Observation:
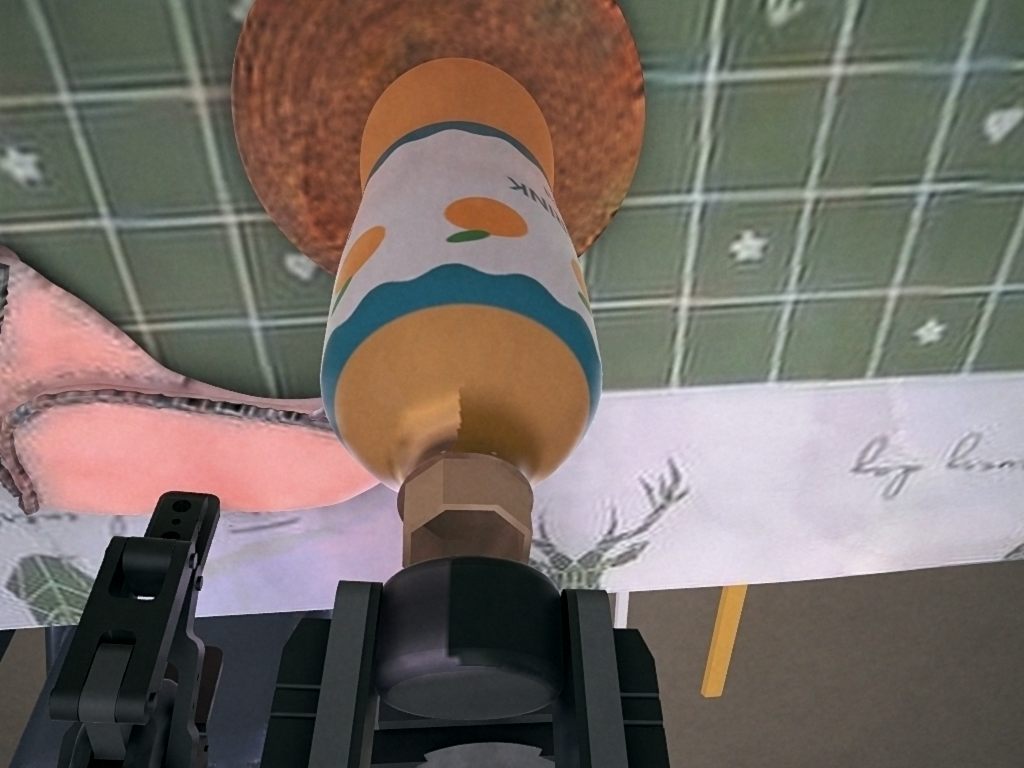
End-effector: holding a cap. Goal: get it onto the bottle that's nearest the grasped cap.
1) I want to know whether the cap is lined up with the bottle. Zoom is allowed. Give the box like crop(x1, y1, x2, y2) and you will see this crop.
crop(320, 390, 620, 690)
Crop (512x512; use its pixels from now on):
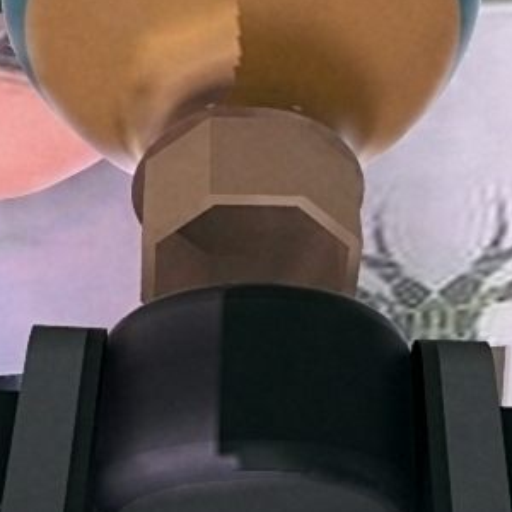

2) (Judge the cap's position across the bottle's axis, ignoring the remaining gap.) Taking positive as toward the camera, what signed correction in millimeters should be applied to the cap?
-2.8 mm

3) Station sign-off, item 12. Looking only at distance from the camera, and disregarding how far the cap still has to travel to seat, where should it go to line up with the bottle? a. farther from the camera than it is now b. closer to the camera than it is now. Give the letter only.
a

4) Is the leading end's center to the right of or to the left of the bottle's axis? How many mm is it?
right, 0.6 mm

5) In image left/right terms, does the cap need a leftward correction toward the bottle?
Yes

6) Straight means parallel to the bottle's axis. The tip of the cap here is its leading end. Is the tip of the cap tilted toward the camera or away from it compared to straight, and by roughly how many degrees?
Toward the camera, 15°

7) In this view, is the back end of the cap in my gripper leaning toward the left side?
Yes

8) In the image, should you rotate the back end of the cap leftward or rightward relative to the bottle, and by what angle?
Rightward, 2°

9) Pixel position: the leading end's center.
(257, 340)

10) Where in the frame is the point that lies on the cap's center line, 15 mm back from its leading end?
(254, 494)

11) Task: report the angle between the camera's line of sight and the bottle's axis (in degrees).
49°

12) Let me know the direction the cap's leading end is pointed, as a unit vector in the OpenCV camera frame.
[-0.01, -0.80, 0.61]

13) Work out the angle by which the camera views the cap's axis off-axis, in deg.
67°

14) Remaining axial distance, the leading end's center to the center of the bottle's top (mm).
11.0 mm

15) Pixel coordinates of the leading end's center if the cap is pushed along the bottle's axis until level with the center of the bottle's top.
(254, 255)
